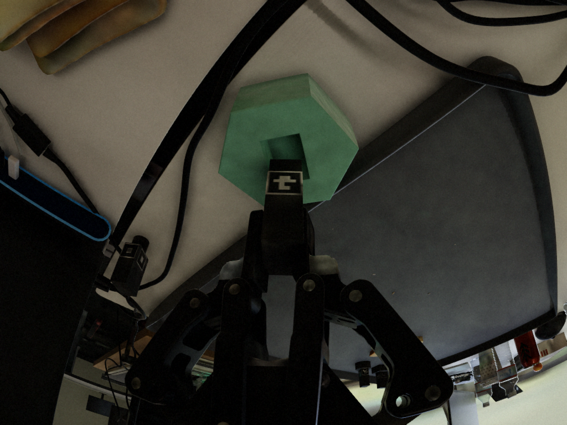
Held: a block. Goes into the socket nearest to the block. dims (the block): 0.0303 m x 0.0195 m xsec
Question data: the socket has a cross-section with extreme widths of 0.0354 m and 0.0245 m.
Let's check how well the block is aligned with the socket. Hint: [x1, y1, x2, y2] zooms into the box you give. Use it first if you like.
[190, 110, 380, 300]
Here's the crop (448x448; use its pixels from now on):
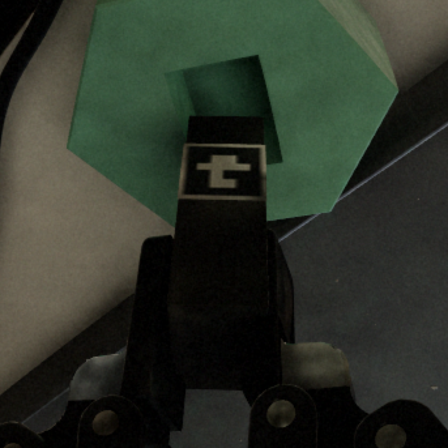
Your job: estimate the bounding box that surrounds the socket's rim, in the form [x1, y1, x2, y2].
[162, 54, 283, 176]
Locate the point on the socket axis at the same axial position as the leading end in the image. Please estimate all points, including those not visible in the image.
(226,120)
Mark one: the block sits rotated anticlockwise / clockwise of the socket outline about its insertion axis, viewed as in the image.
clockwise
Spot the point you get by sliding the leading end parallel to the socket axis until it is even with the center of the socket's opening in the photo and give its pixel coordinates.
(225,144)
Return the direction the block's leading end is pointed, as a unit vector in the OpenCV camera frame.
[0.03, -0.72, 0.69]
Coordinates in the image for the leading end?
(225,145)
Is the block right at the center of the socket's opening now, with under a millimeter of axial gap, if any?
Yes
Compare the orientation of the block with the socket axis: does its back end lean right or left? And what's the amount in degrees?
0°
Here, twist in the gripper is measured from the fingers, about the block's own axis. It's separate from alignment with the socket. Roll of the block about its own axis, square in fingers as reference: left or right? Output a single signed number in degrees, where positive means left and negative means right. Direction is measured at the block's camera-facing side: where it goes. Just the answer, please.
-14
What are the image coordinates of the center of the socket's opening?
(226,119)
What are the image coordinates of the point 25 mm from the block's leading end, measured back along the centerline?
(223,208)
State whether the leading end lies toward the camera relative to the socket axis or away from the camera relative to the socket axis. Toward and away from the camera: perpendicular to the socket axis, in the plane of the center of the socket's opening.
Away
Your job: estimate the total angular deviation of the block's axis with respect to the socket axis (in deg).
0
